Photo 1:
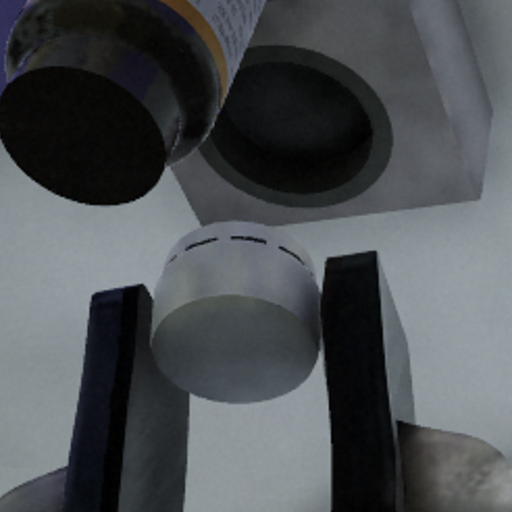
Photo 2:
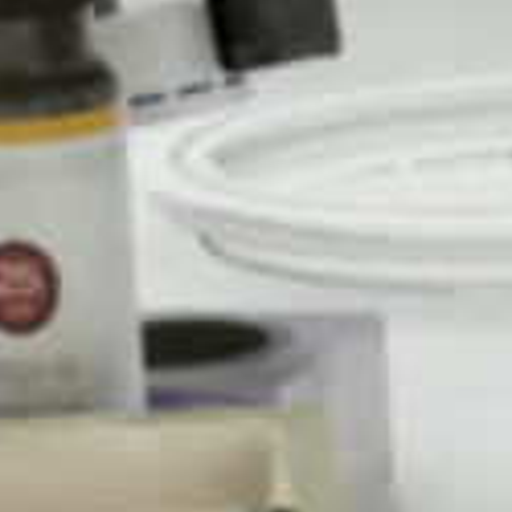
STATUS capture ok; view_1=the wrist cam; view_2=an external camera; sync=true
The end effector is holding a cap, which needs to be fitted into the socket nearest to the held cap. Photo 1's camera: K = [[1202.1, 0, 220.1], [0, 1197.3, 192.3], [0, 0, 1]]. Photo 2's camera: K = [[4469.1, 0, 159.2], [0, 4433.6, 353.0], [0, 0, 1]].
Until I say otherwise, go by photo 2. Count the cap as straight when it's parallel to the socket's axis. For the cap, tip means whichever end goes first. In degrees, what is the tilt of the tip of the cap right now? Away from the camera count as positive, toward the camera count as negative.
-7°

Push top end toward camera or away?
toward

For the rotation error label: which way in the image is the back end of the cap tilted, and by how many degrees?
Left, 8°

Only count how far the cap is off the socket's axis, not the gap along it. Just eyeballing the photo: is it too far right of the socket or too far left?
It's too far right.

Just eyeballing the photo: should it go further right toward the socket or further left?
It should go further left.

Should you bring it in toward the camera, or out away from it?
In toward the camera

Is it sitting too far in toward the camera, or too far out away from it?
Too far out away from it

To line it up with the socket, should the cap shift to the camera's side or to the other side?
the camera's side
